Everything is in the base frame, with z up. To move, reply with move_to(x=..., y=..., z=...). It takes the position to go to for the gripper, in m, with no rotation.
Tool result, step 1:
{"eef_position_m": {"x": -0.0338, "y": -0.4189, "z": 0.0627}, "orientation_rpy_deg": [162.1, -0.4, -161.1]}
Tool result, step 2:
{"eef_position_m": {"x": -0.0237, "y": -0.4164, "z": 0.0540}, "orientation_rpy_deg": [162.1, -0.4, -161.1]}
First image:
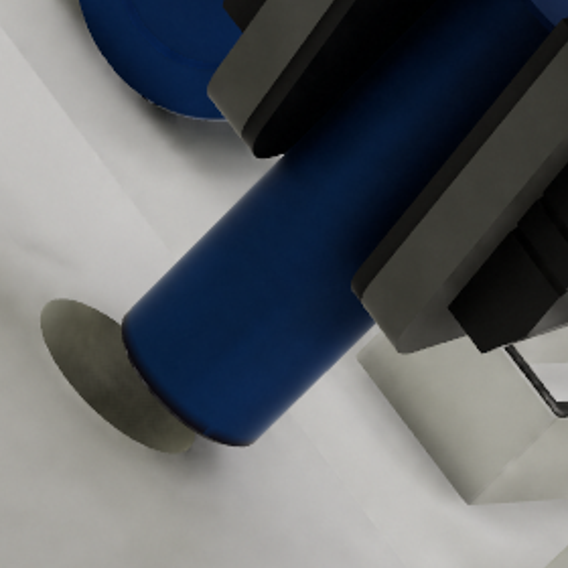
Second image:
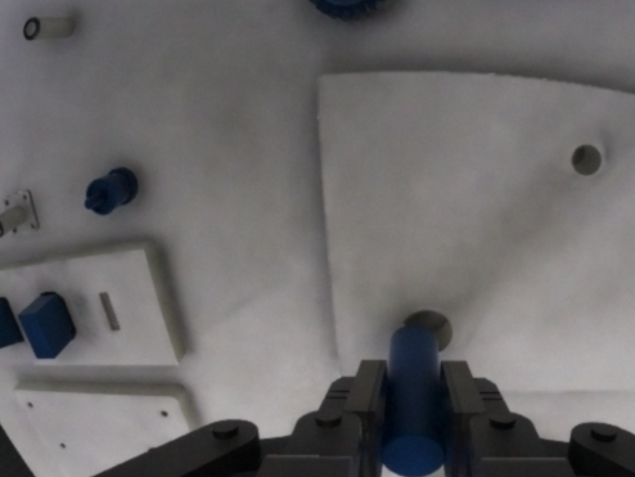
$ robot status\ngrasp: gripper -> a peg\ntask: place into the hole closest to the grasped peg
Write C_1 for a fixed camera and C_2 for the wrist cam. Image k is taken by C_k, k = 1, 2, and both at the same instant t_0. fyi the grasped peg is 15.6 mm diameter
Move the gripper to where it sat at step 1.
move_to(x=-0.0338, y=-0.4189, z=0.0627)
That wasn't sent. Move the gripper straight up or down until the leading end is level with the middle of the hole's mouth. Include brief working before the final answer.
Now at {"x": -0.0237, "y": -0.4164, "z": 0.0540}
Move by {"x": 0.0000, "y": 0.0000, "z": -0.0041}
x: -0.0237 + 0.0000 = -0.0237
y: -0.4164 + 0.0000 = -0.4164
z: 0.0540 - 0.0041 = 0.0499
=> move_to(x=-0.0237, y=-0.4164, z=0.0499)
